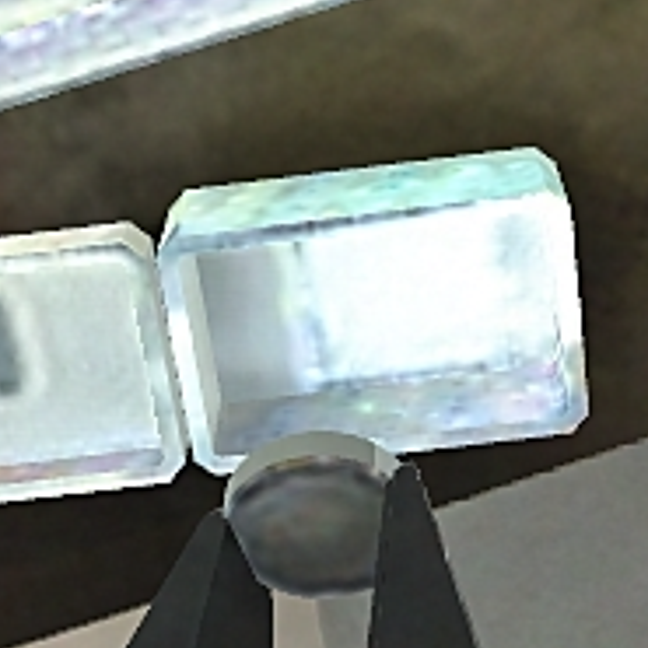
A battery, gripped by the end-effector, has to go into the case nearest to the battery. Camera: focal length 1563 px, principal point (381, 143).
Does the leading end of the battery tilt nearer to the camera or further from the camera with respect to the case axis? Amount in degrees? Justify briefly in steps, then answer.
If it were straight, the battery would be seen about 32° from end-on
It's seen about 44° from end-on
Its back end leans 44 - 32 = 12° further from the camera, so its leading end points nearer to the camera
Answer: Nearer, 12°
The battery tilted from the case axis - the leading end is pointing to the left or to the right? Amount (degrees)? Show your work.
Leading end at (322, 495)
10 mm back along its center line: (317, 626)
If it were straight, that would be at (318, 597)
The difference has a component of 1.1 px to the left
At about 18.54 px/mm, that's 1.1 / 18.54 = 0.1 mm
Its back end leans asin(0.1 / 10) = 1° that way, so its leading end points to the right
Answer: Right, 1°
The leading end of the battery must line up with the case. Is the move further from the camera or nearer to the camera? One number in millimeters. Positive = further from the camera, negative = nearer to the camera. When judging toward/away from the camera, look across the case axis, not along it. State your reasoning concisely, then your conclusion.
Leading end at (322, 495), case at (377, 337)
Gap along the axis ≈ 13.1 mm
Pushed straight in, it lands at (325, 388)
Its miss has a component of 50.6 px further from the camera
Scale that way ≈ 13.29 px/mm
Offset = 50.6 / 13.29 = 3.8 mm
Answer: -3.8
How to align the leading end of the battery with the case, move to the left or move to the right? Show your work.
Leading end at (322, 495), case at (377, 337)
Gap along the axis ≈ 13.1 mm
Pushed straight in, it lands at (325, 388)
Its miss has a component of 51.3 px to the left
Scale that way ≈ 14.87 px/mm
Offset = 51.3 / 14.87 = 3.4 mm
Answer: Right
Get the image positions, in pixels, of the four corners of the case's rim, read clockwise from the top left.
(174, 255), (550, 209), (570, 416), (212, 459)
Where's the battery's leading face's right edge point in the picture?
(418, 495)
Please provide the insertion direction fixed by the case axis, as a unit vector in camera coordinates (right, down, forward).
[-0.02, -0.34, 0.94]
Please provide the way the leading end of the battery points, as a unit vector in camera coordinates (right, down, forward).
[-0.01, -0.52, 0.85]
